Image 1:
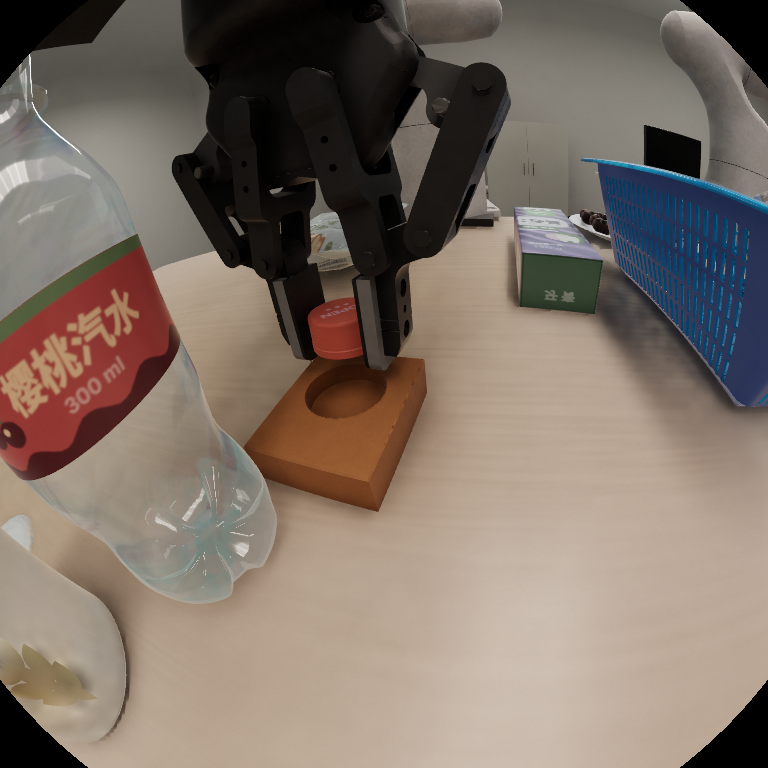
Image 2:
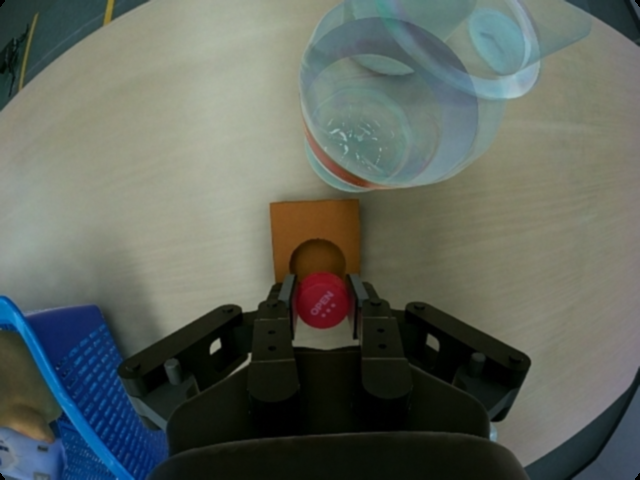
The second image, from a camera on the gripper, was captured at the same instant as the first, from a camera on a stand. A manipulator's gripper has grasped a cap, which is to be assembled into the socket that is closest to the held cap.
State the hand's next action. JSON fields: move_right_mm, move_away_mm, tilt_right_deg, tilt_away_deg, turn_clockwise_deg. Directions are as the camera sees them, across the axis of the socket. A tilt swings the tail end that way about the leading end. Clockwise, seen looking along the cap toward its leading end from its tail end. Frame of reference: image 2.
{"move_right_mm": -1.7, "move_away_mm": -13.3, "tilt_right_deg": 1, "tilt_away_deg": -4, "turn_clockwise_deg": 0}
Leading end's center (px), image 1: x=347, y=341
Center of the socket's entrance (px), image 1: x=345, y=388
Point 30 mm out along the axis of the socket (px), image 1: x=328, y=325
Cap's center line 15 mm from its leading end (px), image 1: x=341, y=308
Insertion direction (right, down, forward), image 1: [0.14, 0.77, 0.62]
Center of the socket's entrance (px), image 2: x=317, y=266
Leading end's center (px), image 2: x=322, y=295
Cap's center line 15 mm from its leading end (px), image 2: x=322, y=307
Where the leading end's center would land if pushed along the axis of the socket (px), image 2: x=321, y=287
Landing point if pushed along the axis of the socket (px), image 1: x=354, y=369
